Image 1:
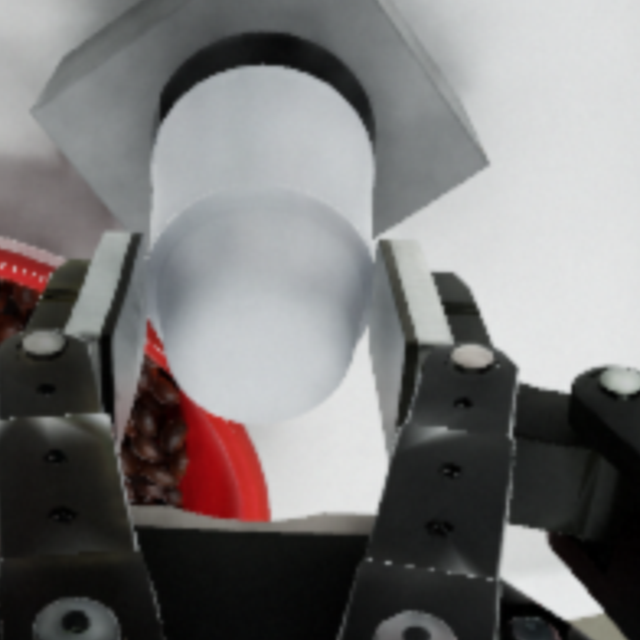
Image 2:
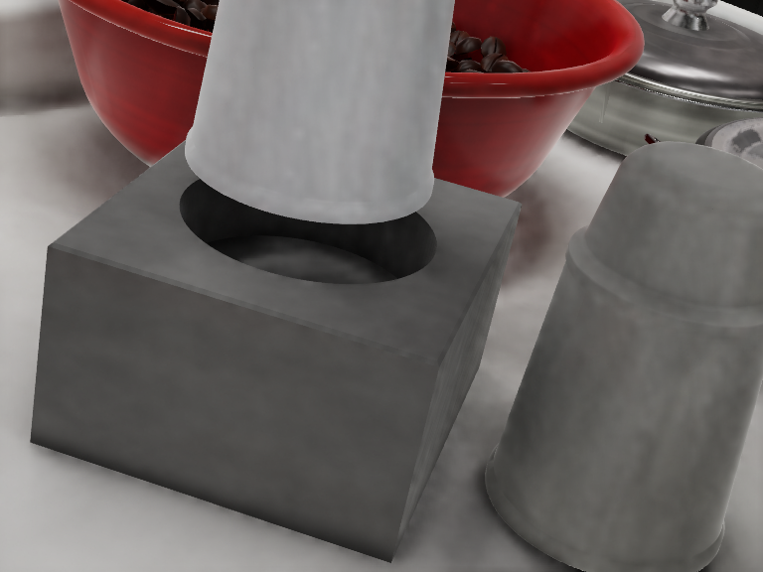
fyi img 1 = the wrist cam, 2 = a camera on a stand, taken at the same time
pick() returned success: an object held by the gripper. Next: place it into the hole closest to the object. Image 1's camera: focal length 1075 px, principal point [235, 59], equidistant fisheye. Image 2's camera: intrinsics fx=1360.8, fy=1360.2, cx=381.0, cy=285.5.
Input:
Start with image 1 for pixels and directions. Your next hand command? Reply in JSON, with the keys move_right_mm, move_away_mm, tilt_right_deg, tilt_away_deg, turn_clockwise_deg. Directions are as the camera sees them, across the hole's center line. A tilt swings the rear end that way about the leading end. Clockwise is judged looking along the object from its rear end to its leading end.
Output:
{"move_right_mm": 0.0, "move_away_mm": -2.9, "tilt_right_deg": 0, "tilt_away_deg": 0, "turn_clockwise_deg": 0}
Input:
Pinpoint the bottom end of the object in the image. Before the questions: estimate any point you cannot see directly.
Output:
[262, 169]
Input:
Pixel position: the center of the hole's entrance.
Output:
[263, 140]
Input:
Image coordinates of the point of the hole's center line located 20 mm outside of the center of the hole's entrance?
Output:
[262, 178]
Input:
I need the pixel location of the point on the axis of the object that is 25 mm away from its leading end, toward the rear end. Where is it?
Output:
[261, 223]
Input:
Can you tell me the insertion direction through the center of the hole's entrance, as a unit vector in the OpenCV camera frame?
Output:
[0.04, -0.31, 0.95]
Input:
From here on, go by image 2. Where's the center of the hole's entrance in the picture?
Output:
[309, 220]
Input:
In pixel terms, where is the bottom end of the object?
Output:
[309, 169]
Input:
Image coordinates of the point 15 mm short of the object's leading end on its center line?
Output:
[322, 93]
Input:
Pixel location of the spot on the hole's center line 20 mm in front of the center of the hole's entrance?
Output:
[328, 121]
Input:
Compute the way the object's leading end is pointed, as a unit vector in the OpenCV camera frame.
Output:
[-0.18, 0.87, 0.45]
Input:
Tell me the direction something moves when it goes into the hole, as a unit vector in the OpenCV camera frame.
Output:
[-0.19, 0.87, 0.45]
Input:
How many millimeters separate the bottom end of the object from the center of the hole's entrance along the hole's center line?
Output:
9 mm
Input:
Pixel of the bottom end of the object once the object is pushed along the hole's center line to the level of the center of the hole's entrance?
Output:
[301, 214]
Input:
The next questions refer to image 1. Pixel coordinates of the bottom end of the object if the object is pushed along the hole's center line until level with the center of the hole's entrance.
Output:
[263, 152]
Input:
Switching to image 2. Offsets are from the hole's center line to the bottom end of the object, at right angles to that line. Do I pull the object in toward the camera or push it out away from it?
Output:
Pull it in toward the camera, 2 mm.
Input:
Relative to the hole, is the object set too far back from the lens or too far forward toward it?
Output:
Too far back from the lens, 2 mm.
